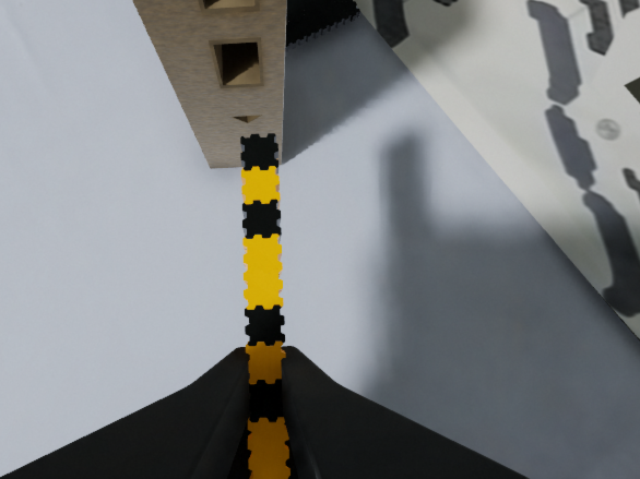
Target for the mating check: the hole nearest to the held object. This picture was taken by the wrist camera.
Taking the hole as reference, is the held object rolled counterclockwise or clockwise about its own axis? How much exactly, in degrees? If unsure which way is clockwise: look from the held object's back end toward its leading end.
clockwise, 1°
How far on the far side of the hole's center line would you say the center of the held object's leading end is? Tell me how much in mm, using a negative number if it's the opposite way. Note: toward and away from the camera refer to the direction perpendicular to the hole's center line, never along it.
-4.7
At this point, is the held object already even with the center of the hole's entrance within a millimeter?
no
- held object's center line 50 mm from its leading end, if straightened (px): [270, 403]
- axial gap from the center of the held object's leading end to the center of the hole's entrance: 19.9 mm
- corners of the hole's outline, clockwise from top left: [213, 44], [257, 41], [260, 83], [222, 85]
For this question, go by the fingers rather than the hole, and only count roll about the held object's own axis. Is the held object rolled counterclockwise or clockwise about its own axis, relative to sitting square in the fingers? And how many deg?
clockwise, 1°
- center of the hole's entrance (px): [238, 65]
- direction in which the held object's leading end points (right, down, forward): [-0.02, -0.98, 0.22]
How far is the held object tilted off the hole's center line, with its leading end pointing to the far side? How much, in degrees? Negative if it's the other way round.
0
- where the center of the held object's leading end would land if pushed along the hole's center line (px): [254, 56]
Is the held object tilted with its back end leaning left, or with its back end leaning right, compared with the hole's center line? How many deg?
left, 1°
